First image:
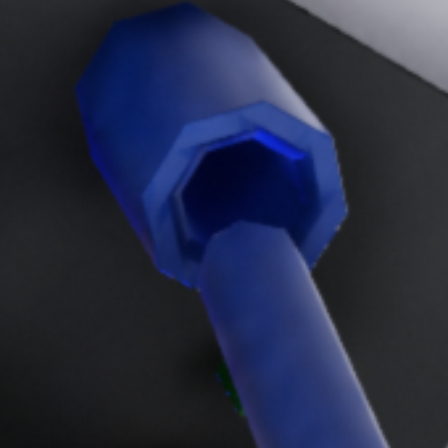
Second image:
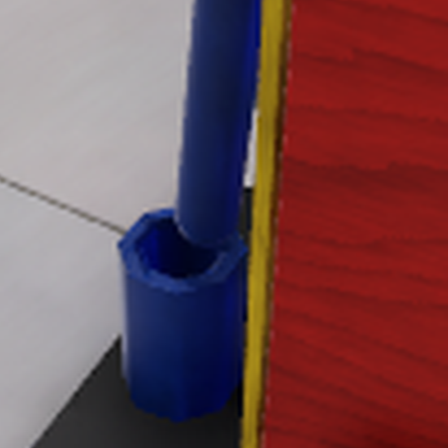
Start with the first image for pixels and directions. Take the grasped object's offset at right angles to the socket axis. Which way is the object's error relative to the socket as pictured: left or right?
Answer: Left

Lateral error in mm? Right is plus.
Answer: -1.2 mm

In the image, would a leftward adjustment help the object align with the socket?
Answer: No

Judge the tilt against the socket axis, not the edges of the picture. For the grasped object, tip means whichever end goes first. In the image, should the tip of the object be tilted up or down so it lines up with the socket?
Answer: down

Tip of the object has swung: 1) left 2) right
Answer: 2

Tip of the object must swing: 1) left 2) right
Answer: 1

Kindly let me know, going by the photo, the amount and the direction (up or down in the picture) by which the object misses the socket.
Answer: Down, 3.2 mm
